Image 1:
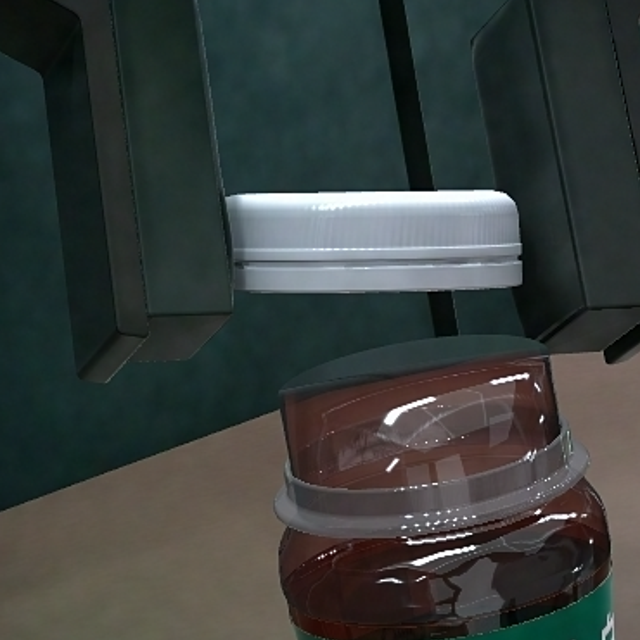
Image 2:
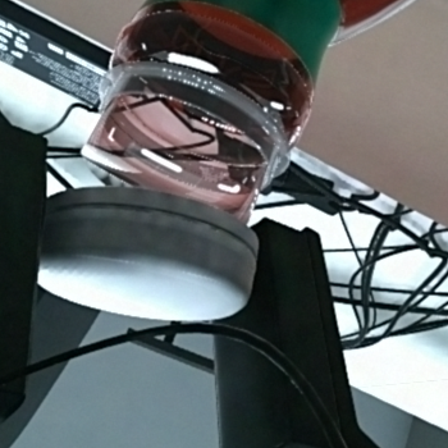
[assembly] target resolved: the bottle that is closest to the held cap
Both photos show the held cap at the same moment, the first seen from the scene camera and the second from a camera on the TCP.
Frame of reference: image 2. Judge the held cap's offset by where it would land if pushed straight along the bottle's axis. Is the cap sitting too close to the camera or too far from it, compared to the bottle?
Too close

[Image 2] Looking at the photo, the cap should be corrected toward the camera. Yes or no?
No

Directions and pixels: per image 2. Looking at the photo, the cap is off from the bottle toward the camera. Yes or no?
Yes

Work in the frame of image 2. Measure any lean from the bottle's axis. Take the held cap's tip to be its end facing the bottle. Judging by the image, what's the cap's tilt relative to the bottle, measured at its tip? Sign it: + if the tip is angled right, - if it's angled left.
-14°
